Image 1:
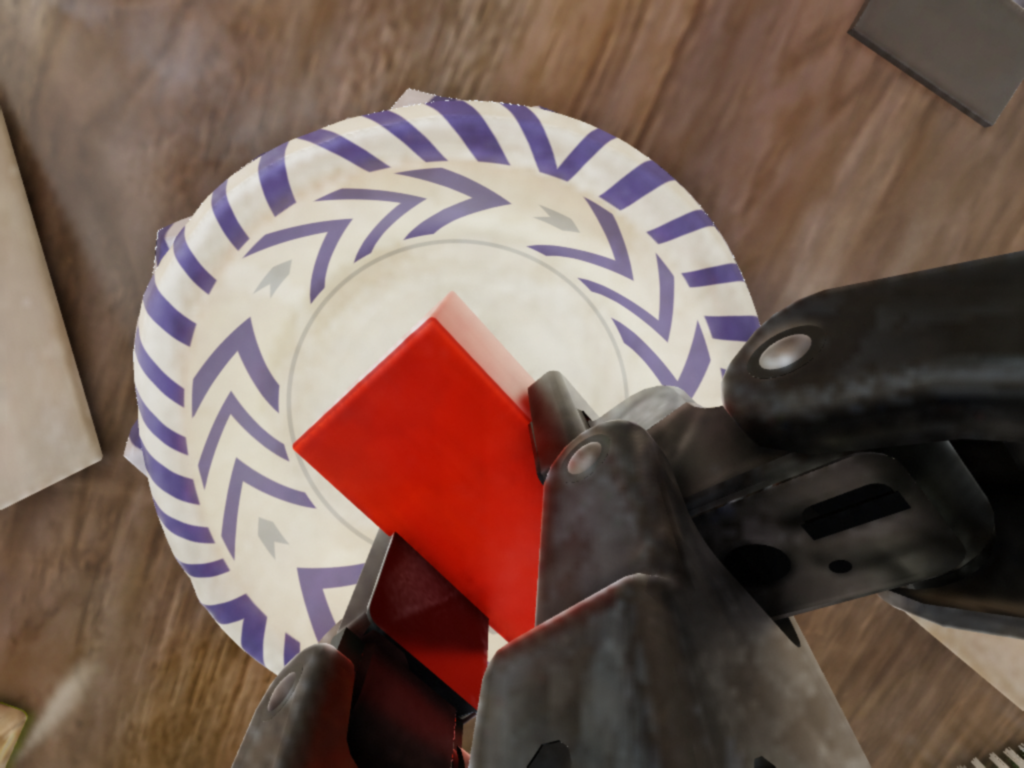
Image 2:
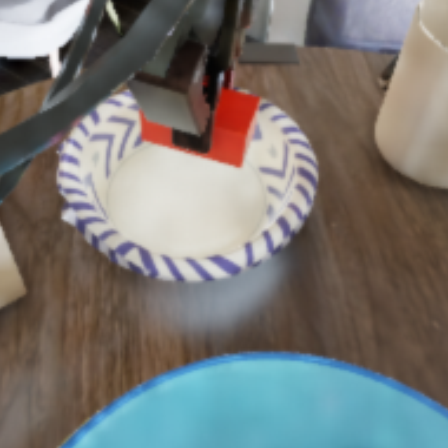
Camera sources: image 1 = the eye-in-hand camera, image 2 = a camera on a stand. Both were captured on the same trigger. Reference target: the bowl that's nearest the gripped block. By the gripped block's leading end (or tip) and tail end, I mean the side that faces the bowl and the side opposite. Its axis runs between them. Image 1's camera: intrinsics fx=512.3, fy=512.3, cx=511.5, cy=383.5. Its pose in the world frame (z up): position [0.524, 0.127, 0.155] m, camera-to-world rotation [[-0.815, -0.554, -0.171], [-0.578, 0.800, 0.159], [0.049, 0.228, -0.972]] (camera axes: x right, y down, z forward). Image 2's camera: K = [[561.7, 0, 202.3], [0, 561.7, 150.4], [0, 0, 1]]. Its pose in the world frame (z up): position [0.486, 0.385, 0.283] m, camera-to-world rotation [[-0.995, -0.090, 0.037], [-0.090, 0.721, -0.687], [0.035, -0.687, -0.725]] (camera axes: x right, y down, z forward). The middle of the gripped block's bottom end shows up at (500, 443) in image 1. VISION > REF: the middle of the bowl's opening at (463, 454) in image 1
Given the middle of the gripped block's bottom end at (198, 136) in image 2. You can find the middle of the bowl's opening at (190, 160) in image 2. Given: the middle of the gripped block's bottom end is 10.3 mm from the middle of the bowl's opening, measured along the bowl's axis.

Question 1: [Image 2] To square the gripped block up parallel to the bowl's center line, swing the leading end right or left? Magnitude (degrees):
Right, 1 degree
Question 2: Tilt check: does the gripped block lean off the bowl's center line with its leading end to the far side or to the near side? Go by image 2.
Far side
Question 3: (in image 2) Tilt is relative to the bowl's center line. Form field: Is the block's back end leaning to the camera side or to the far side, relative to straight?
The back end leans 4° to the camera side.
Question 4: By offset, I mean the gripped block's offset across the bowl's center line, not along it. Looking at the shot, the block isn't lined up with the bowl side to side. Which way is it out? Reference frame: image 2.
Right
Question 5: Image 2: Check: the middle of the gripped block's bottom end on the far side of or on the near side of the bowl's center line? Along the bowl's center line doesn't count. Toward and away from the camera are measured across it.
Far side
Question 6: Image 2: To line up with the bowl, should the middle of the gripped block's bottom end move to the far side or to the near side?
Near side
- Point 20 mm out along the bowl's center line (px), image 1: (458, 491)
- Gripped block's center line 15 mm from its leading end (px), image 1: (501, 477)
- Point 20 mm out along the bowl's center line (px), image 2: (191, 135)
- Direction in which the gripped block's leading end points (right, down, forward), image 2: [-0.05, 0.63, 0.77]
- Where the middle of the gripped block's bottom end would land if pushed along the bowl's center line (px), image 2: (197, 148)
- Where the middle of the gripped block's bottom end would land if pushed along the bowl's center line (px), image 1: (499, 428)
